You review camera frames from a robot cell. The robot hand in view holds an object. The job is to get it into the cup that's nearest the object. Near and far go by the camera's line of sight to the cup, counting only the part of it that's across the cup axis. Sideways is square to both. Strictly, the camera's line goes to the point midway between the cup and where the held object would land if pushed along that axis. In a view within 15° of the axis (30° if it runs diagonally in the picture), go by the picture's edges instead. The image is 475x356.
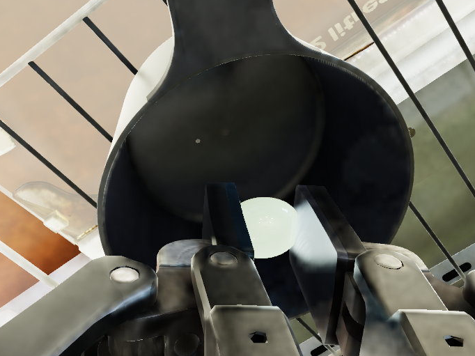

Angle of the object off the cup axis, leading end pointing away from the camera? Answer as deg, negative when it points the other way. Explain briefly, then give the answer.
If it were straight, the object would be seen about 45° from end-on
It's seen about 50° from end-on
Its back end leans 50 - 45 = 5° away from the camera, so its leading end points towards the camera
Answer: -5

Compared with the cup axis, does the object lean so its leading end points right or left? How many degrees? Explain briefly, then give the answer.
Leading end at (260, 216)
10 mm back along its center line: (265, 247)
If it were straight, that would be at (272, 243)
The difference has a component of 7.7 px left
At about 4.18 px/mm, that's 7.7 / 4.18 = 1.8 mm
Its back end leans asin(1.8 / 10) = 10° that way, so its leading end points right
Answer: right, 10 degrees
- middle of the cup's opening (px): (258, 210)
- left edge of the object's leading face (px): (227, 224)
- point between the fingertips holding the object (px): (260, 225)
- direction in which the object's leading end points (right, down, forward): [0.00, -0.67, 0.74]
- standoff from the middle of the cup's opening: 3.1 mm
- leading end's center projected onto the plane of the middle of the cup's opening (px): (257, 208)
